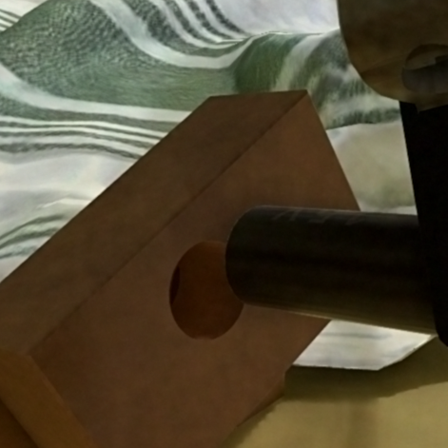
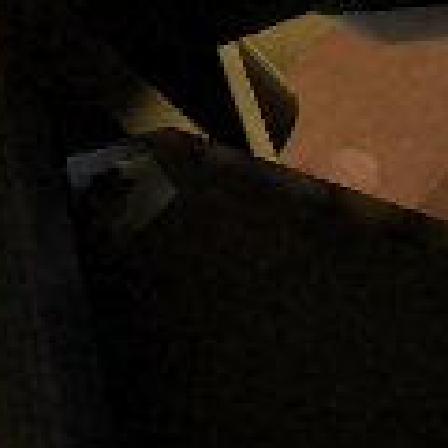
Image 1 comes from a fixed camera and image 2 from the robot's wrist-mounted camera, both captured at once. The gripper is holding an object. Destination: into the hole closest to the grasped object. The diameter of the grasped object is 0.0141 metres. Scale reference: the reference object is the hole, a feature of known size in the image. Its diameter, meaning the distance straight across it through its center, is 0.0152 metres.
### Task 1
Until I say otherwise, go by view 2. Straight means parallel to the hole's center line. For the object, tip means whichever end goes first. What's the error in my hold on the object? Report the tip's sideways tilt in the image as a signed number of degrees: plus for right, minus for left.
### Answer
5°
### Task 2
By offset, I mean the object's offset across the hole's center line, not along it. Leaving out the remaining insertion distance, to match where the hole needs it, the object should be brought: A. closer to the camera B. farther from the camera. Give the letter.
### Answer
B
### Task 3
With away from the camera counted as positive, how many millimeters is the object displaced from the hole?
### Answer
-6.2 mm
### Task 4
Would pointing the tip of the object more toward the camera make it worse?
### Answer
Yes
